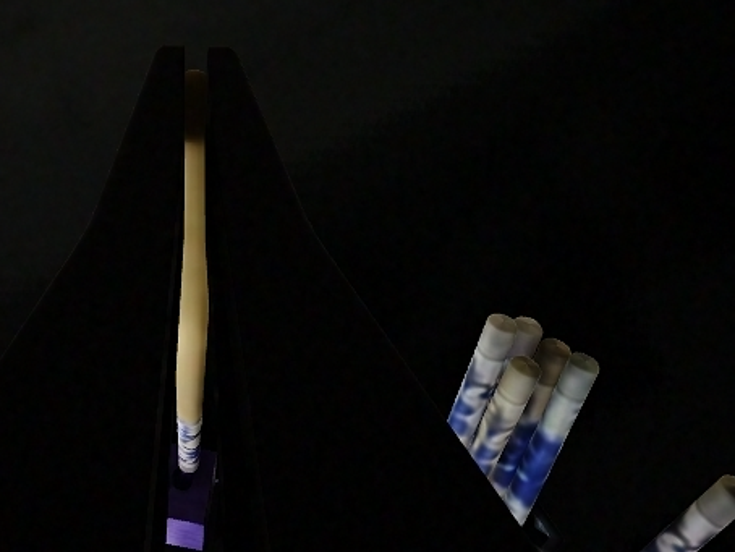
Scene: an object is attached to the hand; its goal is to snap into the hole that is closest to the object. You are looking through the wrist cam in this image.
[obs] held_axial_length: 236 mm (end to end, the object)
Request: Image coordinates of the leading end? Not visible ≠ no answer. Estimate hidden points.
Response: (189, 462)
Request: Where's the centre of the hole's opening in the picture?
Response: (182, 478)
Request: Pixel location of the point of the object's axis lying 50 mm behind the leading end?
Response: (189, 430)
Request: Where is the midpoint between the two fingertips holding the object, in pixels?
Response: (195, 75)
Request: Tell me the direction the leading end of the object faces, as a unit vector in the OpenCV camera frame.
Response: [-0.04, 0.53, 0.85]
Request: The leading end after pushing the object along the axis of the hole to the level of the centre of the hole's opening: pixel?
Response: (189, 464)
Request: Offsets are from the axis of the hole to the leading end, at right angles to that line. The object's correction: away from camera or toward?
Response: Toward the camera.
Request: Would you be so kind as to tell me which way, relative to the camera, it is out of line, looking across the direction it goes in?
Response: Away from the camera
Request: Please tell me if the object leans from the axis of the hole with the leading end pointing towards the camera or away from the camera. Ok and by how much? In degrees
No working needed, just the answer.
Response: Away, 4.9°
